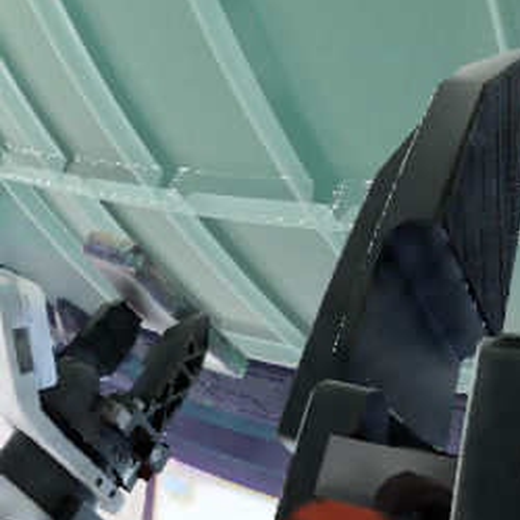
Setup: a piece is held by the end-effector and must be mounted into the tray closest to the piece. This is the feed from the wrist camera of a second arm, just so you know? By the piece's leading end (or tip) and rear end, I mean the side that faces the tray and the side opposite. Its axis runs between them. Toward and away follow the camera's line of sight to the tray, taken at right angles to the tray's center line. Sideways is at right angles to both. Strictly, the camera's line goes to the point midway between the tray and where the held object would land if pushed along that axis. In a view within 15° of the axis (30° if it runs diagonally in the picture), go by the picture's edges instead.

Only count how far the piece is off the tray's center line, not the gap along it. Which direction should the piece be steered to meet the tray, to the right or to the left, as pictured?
It should be steered to the right.

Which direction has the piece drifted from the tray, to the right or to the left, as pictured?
It has drifted to the left.
